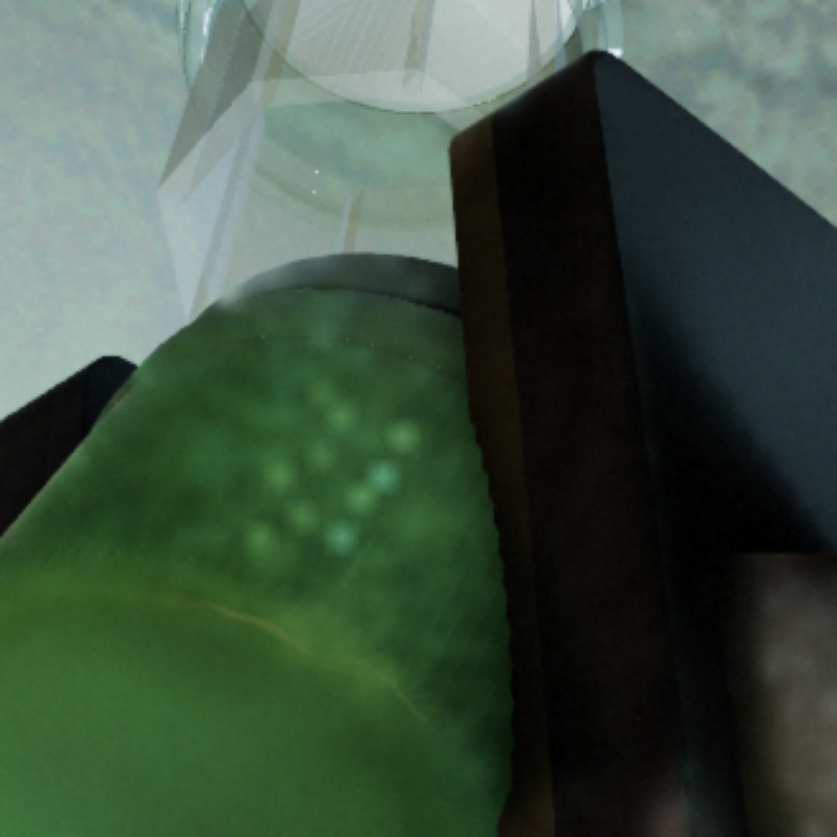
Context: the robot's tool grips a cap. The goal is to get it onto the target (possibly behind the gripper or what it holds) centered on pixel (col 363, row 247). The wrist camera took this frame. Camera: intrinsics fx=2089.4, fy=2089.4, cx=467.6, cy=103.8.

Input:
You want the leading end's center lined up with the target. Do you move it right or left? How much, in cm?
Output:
0.39 cm left
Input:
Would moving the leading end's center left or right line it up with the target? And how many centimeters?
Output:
0.39 cm left
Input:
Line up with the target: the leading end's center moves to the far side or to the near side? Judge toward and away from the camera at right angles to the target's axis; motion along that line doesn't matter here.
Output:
Near side
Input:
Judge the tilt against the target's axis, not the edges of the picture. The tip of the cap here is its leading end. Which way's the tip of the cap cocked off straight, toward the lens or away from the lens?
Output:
Away
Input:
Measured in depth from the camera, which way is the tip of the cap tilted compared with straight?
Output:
Away from the camera
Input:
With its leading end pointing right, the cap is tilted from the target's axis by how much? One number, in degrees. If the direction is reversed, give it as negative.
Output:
15
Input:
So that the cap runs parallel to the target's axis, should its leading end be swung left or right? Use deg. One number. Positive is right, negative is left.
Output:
-15
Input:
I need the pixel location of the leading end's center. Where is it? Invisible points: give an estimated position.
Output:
[411, 503]
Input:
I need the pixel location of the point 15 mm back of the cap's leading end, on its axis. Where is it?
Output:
[281, 726]
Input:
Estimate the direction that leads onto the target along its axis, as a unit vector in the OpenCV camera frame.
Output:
[0.05, -0.50, 0.87]
